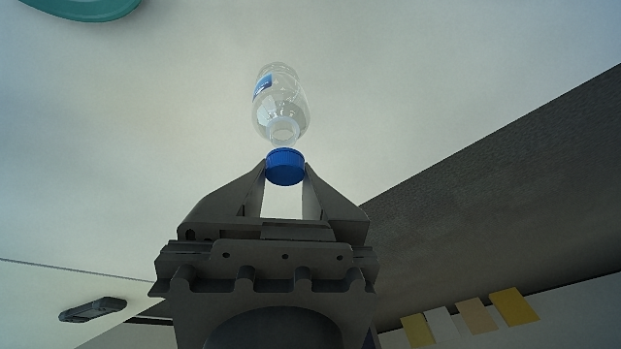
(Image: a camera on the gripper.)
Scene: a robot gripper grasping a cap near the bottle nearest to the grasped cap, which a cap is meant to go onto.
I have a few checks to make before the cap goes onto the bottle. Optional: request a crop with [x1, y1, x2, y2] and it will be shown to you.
[230, 90, 330, 190]
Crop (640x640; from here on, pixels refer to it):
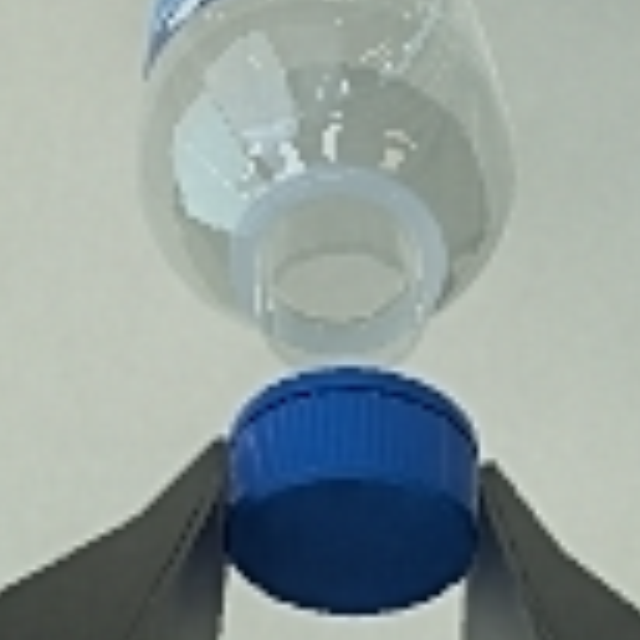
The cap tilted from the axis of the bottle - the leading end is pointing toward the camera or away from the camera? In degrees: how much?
10.3° toward
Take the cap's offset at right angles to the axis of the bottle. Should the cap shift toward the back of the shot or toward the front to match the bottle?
Toward the back
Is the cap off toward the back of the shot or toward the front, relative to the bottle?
Toward the front
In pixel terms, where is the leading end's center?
(355, 450)
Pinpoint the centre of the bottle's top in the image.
(343, 315)
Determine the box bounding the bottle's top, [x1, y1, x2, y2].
[257, 240, 428, 383]
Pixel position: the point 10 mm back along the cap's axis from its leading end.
(353, 516)
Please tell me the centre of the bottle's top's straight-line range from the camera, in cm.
18.7 cm
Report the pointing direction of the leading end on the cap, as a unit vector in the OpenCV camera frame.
[-0.05, -0.82, 0.58]
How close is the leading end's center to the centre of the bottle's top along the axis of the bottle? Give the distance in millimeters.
32 mm
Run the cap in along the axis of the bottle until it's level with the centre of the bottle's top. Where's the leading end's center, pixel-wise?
(341, 302)
